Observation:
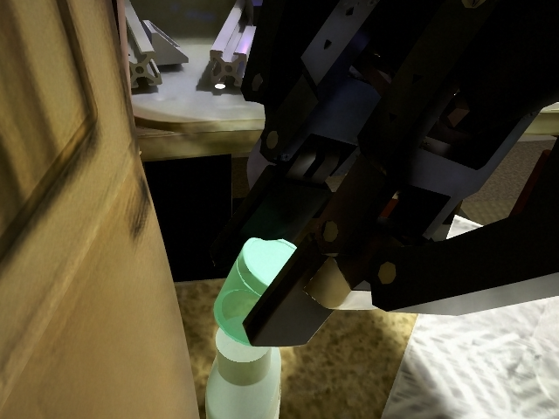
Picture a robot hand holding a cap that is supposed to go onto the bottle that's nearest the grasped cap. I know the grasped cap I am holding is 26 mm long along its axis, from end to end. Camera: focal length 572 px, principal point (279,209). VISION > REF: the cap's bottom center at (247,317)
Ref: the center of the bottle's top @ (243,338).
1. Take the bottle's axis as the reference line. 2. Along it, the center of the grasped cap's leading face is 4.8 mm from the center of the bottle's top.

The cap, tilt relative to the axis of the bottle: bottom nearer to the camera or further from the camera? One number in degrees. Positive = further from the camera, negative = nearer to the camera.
-3
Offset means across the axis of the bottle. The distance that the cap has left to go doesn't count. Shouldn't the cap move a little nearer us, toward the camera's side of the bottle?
Yes
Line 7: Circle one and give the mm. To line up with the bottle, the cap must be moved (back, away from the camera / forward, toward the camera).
Forward, toward the camera, 4.3 mm
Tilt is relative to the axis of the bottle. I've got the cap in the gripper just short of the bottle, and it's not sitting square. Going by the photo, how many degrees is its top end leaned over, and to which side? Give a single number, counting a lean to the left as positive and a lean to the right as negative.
-21°
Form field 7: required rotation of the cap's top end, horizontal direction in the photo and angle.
Left, 21°
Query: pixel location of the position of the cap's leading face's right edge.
(280,325)
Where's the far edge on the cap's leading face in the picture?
(246,290)
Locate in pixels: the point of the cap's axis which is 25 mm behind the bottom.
(278,263)
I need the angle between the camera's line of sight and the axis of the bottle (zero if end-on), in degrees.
36°
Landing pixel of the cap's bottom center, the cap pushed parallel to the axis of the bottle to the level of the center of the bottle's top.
(247,326)
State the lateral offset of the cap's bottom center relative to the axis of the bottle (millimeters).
4.4 mm
